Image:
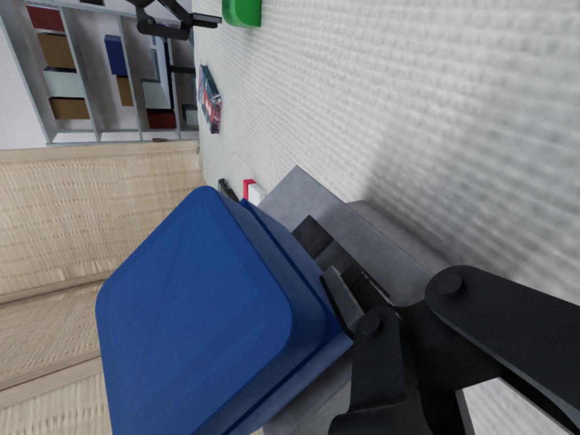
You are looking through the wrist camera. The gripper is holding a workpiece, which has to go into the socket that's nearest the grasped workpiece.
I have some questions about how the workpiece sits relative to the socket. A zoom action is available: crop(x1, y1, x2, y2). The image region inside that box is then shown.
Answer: crop(80, 85, 430, 435)
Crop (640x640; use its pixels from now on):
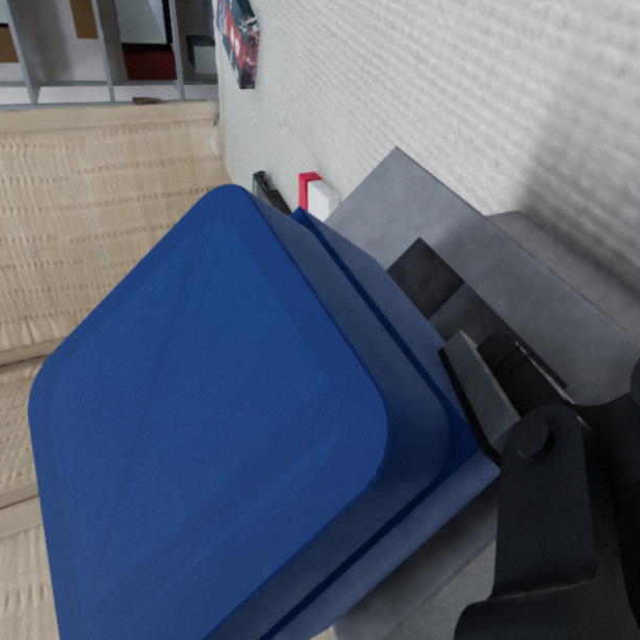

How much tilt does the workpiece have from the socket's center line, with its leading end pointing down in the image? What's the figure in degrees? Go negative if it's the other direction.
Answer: -6

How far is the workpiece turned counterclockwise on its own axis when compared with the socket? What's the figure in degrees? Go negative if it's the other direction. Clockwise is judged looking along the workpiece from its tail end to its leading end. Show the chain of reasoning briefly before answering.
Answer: Across its leading end, its midline runs from (300, 332) to (426, 540)
Matched to the socket, that would run from (298, 334) to (429, 538)
So it's rolled about 1° clockwise
Answer: -1

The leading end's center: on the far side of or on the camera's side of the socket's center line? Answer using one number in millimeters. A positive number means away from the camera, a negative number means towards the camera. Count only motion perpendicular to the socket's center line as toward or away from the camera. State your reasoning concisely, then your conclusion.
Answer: Leading end at (354, 421), socket at (398, 379)
Gap along the axis ≈ 7.8 mm
Pushed straight in, it lands at (371, 427)
Its miss has a component of 8.8 px away from the camera
Scale that way ≈ 3.01 px/mm
Offset = 8.8 / 3.01 = 2.9 mm
Answer: 2.9

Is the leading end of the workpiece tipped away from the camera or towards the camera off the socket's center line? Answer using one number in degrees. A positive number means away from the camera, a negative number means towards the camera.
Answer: 10

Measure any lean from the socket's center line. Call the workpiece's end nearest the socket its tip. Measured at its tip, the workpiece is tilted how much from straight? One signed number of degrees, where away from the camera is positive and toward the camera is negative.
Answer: +10°
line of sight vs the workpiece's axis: 30°
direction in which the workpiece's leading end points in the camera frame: [0.45, 0.35, 0.82]
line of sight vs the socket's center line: 35°
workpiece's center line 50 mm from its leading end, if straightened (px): (193, 368)
